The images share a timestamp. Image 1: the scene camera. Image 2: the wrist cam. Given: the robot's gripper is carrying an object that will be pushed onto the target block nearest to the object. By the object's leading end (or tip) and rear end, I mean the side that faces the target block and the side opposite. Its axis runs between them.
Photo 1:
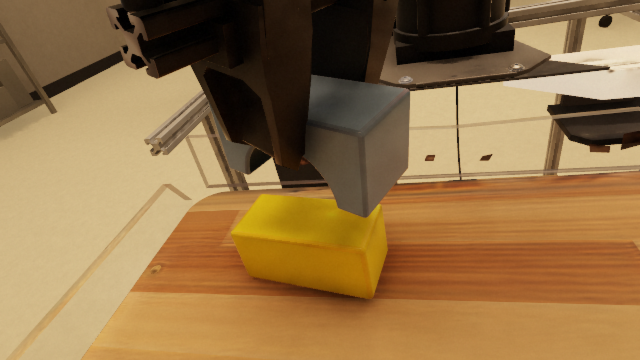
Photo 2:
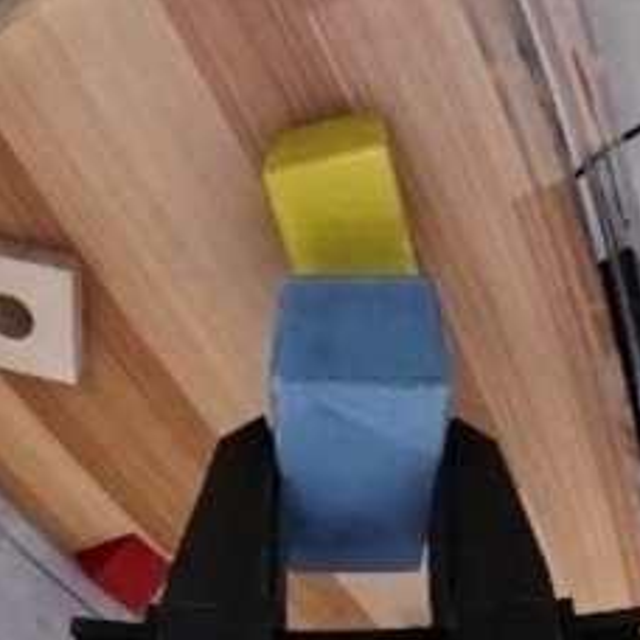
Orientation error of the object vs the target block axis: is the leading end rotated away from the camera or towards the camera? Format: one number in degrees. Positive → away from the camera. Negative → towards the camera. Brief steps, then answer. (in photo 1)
If it were straight, the object would be seen about 59° from end-on
It's seen about 55° from end-on
Its rear end leans 59 - 55 = 4° towards the camera, so its leading end points away from the camera
Answer: 4
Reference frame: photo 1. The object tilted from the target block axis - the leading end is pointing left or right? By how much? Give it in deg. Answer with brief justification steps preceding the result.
Leading end at (314, 169)
10 mm back along its center line: (310, 145)
If it were straight, that would be at (308, 145)
The difference has a component of 1.9 px right
At about 2.89 px/mm, that's 1.9 / 2.89 = 0.7 mm
Its rear end leans asin(0.7 / 10) = 4° that way, so its leading end points left
Answer: 4° left
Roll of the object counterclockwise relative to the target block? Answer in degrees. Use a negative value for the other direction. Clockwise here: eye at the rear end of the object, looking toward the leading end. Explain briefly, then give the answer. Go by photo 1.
Across its leading end, its midline runs from (255, 150) to (389, 192)
Matched to the target block, that would run from (243, 160) to (397, 179)
So it's rolled about 14° clockwise
Answer: -14
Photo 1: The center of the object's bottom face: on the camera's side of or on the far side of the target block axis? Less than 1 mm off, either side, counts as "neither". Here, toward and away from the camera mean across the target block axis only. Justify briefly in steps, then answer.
Photo 1: leading end at (314, 169), target block at (304, 217)
Photo 2: leading end at (355, 386), target block at (354, 273)
Let g be the gap along the axis, d the offset away from photo 1's camera, and s the offset to the right in photo 1
s ≈ 8.7 mm
In photo 1 it looks 15.6 mm out along the axis: 0.79 g + 0.61 d - 0.02 s = 15.6
In photo 2 it looks 24.3 mm out along the axis: 0.5 g - 0.6 d + 0.63 s = 24.3
Solving: g = 26.9 mm, d = -9.0 mm
Answer: camera's side
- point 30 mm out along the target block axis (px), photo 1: (286, 156)
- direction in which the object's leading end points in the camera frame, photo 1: [0.12, 0.80, 0.59]
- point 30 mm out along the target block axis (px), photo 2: (356, 347)
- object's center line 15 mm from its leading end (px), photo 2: (356, 439)
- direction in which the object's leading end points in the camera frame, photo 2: [-0.01, -0.62, 0.78]
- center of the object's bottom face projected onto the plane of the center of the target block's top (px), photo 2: (353, 316)
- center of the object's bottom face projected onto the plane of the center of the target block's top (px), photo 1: (328, 225)
